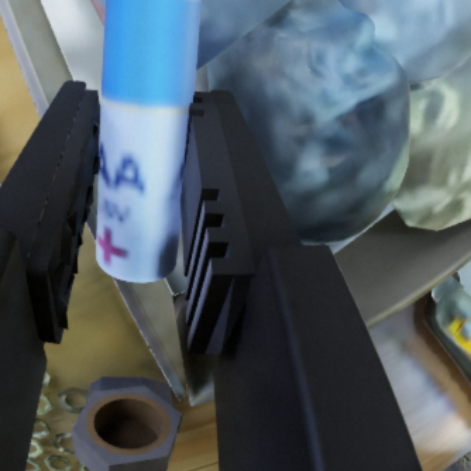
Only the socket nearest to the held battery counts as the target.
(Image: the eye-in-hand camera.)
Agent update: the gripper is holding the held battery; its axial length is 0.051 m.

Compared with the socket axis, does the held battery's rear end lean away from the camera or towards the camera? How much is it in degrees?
1.0° away
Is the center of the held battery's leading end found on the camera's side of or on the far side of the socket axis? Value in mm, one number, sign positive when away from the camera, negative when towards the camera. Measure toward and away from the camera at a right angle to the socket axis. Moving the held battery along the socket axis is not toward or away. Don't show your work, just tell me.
1.8
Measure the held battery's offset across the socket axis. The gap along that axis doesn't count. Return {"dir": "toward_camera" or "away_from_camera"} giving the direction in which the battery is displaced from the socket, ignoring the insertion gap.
{"dir": "away_from_camera"}
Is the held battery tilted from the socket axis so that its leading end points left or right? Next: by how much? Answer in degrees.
0.9° left
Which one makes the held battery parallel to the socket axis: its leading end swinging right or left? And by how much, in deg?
0.9° right
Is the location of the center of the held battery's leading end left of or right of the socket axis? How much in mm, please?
0.4 mm left
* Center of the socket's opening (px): (128, 423)
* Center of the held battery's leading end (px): (135, 263)
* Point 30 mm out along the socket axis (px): (132, 354)
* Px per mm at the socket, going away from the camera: 2.9
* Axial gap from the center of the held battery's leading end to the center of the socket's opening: 54.4 mm
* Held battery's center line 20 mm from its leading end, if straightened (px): (141, 167)
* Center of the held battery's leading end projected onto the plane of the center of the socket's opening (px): (127, 417)
